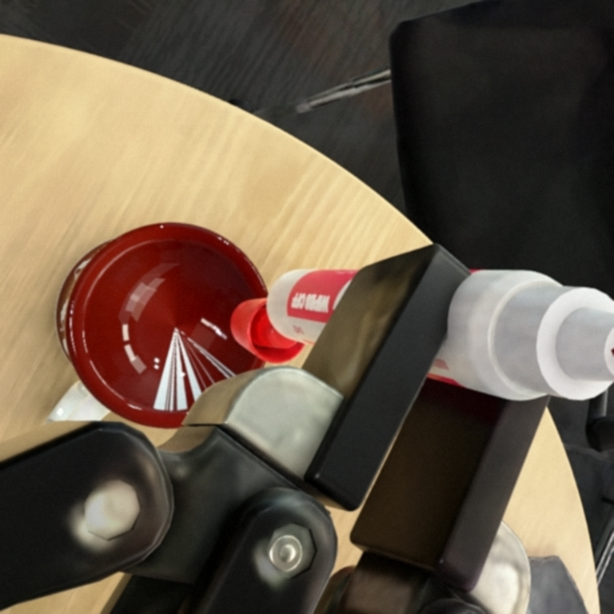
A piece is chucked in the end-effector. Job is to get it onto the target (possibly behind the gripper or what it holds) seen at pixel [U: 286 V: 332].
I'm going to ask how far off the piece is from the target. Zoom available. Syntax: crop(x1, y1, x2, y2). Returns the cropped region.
crop(230, 260, 360, 390)
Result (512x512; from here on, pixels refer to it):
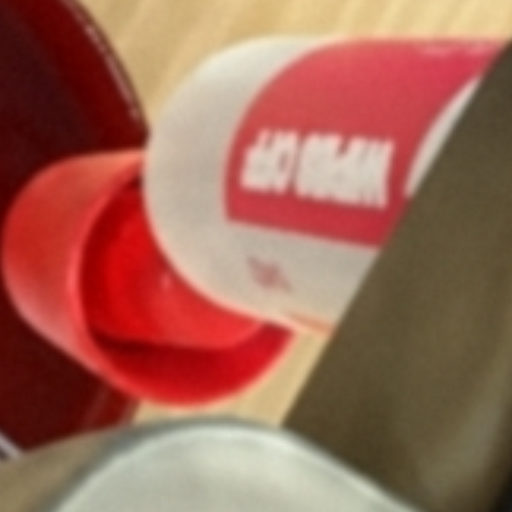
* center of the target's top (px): (221, 284)
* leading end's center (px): (273, 176)
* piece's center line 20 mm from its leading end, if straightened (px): (408, 189)
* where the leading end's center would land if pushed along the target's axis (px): (205, 170)
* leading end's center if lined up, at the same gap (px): (290, 298)
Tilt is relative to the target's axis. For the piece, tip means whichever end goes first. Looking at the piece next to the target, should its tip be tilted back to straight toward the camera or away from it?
Its tip should be tilted back toward the camera.
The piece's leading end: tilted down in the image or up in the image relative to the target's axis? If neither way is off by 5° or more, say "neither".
neither
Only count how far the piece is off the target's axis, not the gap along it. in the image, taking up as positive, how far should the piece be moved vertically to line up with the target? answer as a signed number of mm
-7.7 mm
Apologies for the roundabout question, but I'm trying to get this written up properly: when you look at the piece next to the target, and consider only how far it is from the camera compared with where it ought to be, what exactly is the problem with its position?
It's too close to the camera
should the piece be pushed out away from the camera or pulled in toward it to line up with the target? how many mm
pushed out away from the camera, 2.5 mm
